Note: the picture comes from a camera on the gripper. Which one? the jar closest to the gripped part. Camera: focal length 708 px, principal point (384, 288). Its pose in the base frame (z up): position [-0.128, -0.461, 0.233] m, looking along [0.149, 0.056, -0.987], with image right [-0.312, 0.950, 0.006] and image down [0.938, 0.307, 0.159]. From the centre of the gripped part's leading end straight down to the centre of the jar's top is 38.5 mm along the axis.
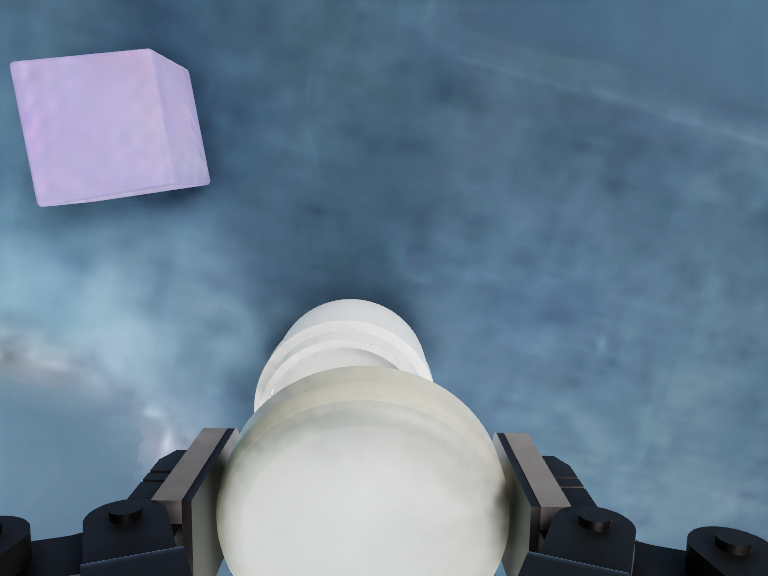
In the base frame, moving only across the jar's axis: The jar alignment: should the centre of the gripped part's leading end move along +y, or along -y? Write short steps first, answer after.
Move right ≈ -6.0 mm, along [-0.22, 0.98, 0.00]
Move to the far side ≈ 0.4 mm, along [0.98, 0.22, 0.00]
y: -6.0 × 0.98 + 0.4 × 0.22 = -5.8 mm
=> -y
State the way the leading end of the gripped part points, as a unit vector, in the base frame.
[-0.12, -0.04, -0.99]
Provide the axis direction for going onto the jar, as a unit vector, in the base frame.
[0.00, 0.00, -1.00]
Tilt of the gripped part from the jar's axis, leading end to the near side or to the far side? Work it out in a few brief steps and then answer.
If it were straight, the gripped part would be seen about 25° from end-on
It's seen about 32° from end-on
Its rear end leans 32 - 25 = 7° to the far side, so its leading end points to the near side
=> Near side
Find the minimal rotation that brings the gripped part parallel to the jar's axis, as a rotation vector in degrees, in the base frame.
[2, -7, 0]
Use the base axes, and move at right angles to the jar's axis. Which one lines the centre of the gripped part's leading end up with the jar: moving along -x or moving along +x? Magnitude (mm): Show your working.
Move right ≈ -6.0 mm, along [-0.22, 0.98, 0.00]
Move to the far side ≈ 0.4 mm, along [0.98, 0.22, 0.00]
x: -6.0 × -0.22 + 0.4 × 0.98 = 1.7 mm
=> +x, 1.7 mm
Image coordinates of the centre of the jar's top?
(343, 424)
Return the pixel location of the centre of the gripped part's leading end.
(364, 492)
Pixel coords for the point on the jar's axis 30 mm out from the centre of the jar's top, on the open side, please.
(336, 473)
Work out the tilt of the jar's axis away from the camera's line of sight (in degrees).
20°
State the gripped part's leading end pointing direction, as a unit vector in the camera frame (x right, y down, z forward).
[0.00, -0.28, 0.96]
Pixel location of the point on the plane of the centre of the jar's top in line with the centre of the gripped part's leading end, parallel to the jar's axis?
(367, 424)
